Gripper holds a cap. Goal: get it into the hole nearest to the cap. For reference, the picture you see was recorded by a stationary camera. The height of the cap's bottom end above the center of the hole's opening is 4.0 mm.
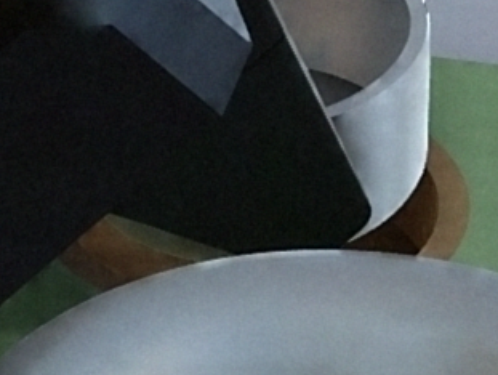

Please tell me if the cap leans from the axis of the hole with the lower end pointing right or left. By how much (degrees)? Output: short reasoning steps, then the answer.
Lower end at (252, 168)
10 mm back along its center line: (247, 95)
If it were straight, that would be at (256, 93)
The difference has a component of 7.9 px left
At about 9.18 px/mm, that's 7.9 / 9.18 = 0.9 mm
Its tail end leans asin(0.9 / 10) = 5° that way, so its lower end points right
=> right, 5°
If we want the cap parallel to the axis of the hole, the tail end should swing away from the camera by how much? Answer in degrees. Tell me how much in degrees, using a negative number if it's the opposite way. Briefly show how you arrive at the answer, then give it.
If it were straight, the cap would be seen about 54° from end-on
It's seen about 53° from end-on
Its tail end leans 54 - 53 = 1° towards the camera, so its lower end points away from the camera
=> 1
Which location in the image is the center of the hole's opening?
(248, 196)
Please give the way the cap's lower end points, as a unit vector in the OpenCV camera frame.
[0.02, 0.80, 0.60]
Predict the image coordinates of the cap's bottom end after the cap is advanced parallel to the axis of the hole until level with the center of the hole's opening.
(250, 197)
